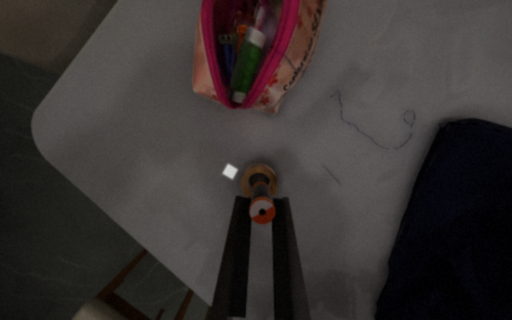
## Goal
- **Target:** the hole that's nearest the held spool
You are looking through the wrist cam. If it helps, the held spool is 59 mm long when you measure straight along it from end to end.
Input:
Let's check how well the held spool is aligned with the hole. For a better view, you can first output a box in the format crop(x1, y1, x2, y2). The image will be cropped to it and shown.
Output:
crop(210, 140, 310, 240)
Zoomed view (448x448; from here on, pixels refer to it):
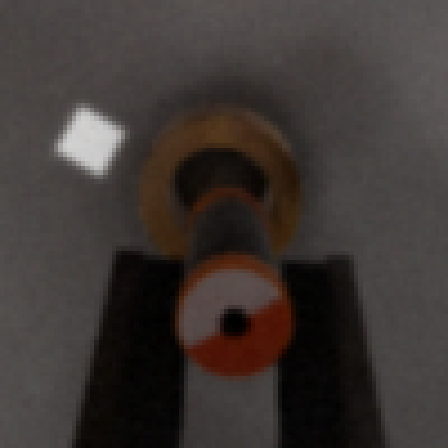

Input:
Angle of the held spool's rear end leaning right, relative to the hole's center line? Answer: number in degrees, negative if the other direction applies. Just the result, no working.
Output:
+1

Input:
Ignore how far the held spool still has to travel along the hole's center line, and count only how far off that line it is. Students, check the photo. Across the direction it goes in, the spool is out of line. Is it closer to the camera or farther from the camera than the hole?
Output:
Closer

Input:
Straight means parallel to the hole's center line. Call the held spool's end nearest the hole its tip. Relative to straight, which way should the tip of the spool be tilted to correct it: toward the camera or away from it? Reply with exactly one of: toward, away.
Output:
toward

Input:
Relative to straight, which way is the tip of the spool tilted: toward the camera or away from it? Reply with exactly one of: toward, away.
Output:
away

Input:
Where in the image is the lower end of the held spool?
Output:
(227, 225)

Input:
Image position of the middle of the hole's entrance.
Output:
(219, 199)

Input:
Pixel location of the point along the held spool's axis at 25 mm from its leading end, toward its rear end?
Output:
(229, 257)

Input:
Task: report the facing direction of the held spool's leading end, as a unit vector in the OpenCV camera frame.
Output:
[0.01, -0.07, 1.00]

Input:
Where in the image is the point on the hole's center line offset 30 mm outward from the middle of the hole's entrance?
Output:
(217, 240)

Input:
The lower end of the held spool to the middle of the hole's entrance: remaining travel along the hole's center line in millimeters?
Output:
Unclear at this size: about 23 to 44 mm. A closer look would settle it.

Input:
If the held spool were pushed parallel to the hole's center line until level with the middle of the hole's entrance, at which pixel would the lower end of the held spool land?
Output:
(228, 190)
